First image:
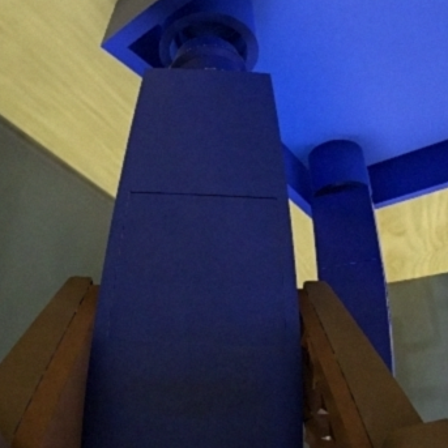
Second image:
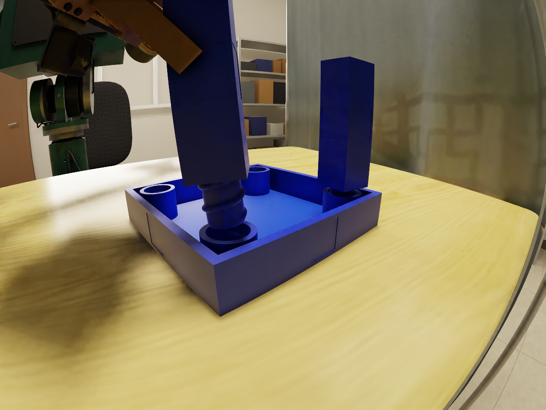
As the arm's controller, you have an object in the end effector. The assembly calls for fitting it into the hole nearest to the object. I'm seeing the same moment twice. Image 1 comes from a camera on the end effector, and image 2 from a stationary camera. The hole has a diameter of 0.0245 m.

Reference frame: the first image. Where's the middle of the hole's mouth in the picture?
[208, 53]

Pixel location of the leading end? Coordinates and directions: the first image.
[207, 62]

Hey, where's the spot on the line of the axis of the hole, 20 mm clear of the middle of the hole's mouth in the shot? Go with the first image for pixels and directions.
[207, 96]

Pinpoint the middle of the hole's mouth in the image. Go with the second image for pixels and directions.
[228, 230]

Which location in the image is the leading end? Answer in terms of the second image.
[227, 221]

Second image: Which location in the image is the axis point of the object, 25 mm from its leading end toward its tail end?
[219, 175]

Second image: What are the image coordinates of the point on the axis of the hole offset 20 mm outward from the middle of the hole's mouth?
[226, 194]

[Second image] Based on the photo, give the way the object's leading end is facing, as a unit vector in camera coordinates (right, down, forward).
[0.10, 0.94, 0.34]

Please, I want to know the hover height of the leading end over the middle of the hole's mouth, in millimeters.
5.4

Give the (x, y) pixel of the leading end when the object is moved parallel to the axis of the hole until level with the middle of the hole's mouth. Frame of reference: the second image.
[227, 230]

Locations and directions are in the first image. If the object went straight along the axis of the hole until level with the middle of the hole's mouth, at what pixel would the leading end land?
[207, 52]

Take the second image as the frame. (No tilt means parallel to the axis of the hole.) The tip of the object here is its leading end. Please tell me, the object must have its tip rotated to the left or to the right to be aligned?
To the left.

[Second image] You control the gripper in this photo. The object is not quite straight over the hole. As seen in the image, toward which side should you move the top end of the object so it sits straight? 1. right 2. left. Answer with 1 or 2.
1
